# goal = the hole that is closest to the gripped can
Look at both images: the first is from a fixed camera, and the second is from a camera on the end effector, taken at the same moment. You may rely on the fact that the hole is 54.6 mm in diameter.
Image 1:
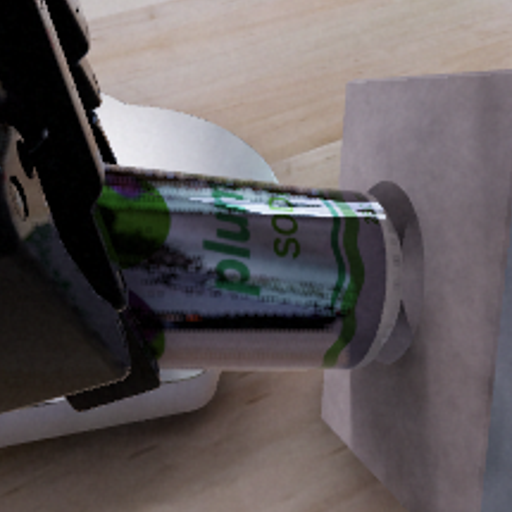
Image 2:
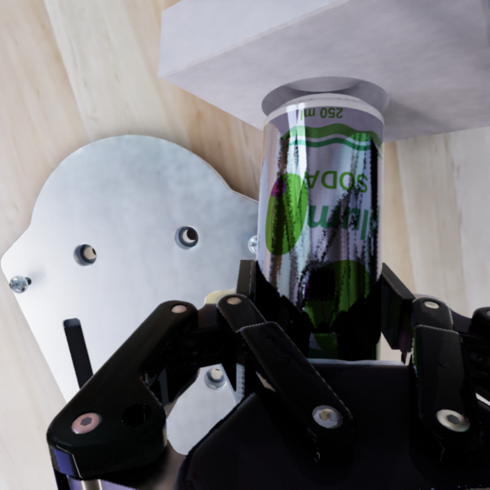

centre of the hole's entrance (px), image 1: (381, 271)
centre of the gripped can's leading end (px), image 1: (368, 280)
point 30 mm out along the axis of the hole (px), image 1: (286, 271)
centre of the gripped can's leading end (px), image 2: (321, 117)
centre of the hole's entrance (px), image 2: (323, 107)
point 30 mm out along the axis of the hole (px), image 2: (320, 174)
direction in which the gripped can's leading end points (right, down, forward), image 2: [0.05, -0.99, 0.10]
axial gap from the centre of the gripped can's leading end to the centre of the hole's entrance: 3.3 mm
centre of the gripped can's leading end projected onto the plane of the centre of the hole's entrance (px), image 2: (322, 110)
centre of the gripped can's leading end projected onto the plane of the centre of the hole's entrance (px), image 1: (378, 280)
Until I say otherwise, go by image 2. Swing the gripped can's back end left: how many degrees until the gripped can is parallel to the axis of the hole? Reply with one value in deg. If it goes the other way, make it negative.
0
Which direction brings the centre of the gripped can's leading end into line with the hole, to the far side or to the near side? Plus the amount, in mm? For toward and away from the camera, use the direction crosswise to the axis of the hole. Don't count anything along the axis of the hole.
near side, 3.7 mm
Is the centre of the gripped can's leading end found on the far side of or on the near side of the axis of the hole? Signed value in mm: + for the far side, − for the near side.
3.7
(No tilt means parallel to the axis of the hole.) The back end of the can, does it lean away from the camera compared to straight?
No
